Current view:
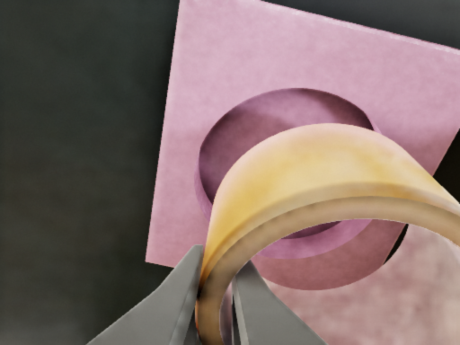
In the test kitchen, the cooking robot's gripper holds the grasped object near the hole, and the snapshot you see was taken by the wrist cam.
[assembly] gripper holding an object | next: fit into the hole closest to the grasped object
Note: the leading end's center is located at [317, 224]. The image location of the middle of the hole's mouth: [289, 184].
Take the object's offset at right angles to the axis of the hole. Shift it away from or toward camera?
Toward
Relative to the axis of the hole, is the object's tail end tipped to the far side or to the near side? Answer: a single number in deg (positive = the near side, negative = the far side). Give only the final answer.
+0.7
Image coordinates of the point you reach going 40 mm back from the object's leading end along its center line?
[341, 304]
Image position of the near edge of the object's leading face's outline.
[295, 126]
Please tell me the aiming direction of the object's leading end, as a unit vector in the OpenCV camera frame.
[0.05, -0.45, 0.89]
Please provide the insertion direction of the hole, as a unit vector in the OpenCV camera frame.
[0.06, -0.46, 0.89]
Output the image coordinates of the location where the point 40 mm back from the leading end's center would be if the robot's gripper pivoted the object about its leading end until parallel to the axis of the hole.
[340, 305]
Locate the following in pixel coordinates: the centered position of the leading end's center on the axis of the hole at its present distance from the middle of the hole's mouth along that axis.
[295, 210]
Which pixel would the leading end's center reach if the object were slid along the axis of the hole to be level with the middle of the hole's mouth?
[309, 196]
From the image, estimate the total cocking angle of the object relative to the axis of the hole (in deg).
0.9 deg
